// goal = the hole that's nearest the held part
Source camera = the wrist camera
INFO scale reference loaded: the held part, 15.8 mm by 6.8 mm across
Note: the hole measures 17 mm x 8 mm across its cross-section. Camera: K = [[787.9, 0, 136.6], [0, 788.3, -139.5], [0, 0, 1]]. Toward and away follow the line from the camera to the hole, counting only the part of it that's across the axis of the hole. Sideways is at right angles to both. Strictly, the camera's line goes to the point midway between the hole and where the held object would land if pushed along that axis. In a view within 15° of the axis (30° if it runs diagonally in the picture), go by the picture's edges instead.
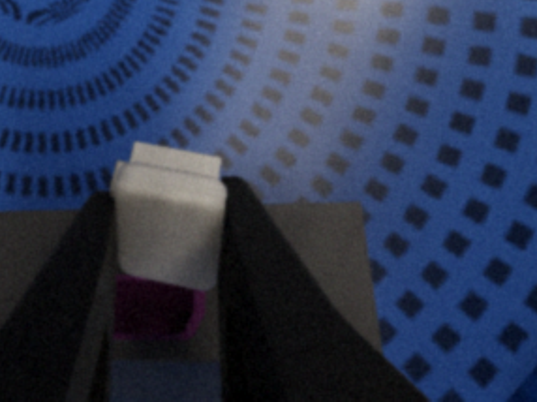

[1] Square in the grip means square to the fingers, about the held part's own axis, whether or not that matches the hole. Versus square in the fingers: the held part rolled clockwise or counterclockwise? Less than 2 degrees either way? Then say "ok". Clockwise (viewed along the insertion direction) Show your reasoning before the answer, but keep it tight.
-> Across its leading end, its midline runs from (124, 251) to (216, 271)
Square in the fingers, that would run from (122, 259) to (216, 262)
So it's rolled about 10° clockwise
Final answer: clockwise
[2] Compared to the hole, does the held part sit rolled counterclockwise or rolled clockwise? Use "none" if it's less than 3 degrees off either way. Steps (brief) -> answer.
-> Across its leading end, its midline runs from (124, 251) to (216, 271)
Matched to the hole, that would run from (123, 257) to (217, 264)
So it's rolled about 8° clockwise
Final answer: clockwise
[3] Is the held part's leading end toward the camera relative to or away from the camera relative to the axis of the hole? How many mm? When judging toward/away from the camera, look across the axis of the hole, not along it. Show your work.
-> Leading end at (169, 261), hole at (142, 306)
Gap along the axis ≈ 23.3 mm
Pushed straight in, it lands at (195, 323)
Its miss has a component of 42.5 px toward the camera
Scale that way ≈ 6.54 px/mm
Offset = 42.5 / 6.54 = 6.5 mm
Final answer: toward, 6.5 mm
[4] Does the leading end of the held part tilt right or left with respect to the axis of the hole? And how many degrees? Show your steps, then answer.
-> Leading end at (169, 261)
20 mm back along its center line: (172, 187)
If it were straight, that would be at (141, 193)
The difference has a component of 30.4 px right
At about 8.21 px/mm, that's 30.4 / 8.21 = 3.7 mm
Its rear end leans asin(3.7 / 20) = 11° that way, so its leading end points left
Final answer: left, 11 degrees
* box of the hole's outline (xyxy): [91, 279, 194, 333]
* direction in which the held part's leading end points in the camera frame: [0.01, 0.78, 0.63]
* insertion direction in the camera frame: [0.20, 0.74, 0.64]
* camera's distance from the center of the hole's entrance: 14.7 cm
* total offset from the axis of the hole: 9.2 mm
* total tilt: 11 degrees
